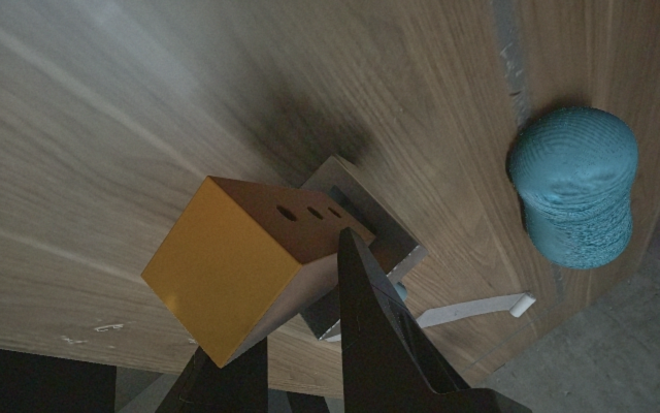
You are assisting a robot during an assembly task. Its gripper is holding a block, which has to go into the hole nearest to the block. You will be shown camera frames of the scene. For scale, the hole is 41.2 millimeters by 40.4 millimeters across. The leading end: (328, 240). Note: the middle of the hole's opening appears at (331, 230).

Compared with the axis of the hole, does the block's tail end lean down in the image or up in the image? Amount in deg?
Down, 10°

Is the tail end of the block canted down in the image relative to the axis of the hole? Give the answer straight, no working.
Yes

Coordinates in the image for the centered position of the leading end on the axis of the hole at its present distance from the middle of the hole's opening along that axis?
(327, 228)

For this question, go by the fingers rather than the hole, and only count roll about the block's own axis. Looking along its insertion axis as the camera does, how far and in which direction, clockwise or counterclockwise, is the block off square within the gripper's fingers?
It's 25° counterclockwise off square in the fingers.

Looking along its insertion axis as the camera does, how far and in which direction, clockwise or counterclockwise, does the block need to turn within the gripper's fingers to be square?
It needs to turn 25° clockwise in the fingers.

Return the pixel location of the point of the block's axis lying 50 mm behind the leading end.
(292, 250)

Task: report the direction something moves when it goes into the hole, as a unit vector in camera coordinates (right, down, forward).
[0.39, 0.22, 0.90]

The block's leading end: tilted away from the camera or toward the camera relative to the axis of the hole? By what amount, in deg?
Away, 8°

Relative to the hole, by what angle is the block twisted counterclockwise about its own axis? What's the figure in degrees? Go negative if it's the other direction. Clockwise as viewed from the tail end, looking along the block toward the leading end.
5

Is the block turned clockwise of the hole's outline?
No.

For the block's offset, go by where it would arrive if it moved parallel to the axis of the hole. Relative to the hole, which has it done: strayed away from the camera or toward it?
toward

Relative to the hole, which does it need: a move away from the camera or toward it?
away

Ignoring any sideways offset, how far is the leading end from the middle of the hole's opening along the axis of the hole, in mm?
6.6 mm

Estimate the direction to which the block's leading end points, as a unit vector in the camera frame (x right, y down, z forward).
[0.32, 0.01, 0.95]

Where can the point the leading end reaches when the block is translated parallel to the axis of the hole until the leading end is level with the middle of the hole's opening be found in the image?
(333, 242)
